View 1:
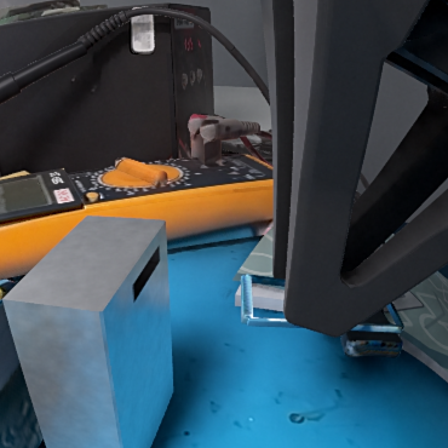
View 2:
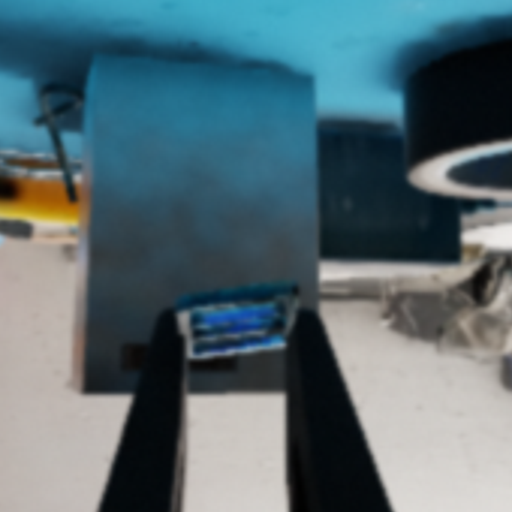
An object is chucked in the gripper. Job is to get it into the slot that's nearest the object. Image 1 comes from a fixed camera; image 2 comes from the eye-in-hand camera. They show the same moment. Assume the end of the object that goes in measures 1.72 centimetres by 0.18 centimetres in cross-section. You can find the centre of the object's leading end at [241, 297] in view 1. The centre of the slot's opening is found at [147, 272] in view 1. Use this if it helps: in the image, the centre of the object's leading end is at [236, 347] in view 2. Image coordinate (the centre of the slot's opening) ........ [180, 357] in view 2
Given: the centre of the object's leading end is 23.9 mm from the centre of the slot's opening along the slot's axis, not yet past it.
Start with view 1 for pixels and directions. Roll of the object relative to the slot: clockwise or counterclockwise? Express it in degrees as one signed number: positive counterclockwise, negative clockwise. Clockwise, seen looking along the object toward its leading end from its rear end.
+7
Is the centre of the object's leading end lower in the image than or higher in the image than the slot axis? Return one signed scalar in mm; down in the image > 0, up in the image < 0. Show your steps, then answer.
Leading end at [241, 297], slot at [147, 272]
Gap along the axis ≈ 23.9 mm
Pushed straight in, it lands at [142, 286]
Its miss has a component of 14.2 px down in the image
Scale that way ≈ 4.1 px/mm
Offset = 14.2 / 4.1 = 3.5 mm
So: +3.5
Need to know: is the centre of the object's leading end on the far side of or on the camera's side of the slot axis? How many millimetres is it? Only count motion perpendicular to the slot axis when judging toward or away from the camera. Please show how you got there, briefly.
Leading end at [241, 297], slot at [147, 272]
Gap along the axis ≈ 23.9 mm
Pushed straight in, it lands at [142, 286]
Its miss has a component of 2.9 px towards the camera
Scale that way ≈ 1.24 px/mm
Offset = 2.9 / 1.24 = 2.3 mm
So: 2.3 mm to the camera's side
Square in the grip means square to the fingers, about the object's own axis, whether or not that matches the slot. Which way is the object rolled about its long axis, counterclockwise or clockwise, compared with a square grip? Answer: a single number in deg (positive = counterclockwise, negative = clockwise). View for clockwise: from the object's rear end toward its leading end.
+8
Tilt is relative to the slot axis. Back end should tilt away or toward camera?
toward
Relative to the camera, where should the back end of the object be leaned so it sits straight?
Toward the camera
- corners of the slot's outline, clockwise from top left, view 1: [158, 246], [159, 261], [134, 301], [133, 284]
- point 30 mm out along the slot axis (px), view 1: [269, 286]
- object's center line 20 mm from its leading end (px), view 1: [323, 309]
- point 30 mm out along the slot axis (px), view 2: [222, 358]
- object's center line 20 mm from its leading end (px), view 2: [250, 324]
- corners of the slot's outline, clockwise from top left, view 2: [126, 344], [233, 345], [233, 371], [125, 370]
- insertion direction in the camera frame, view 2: [-0.25, 0.21, 0.94]
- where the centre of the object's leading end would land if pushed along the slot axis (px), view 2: [201, 348]
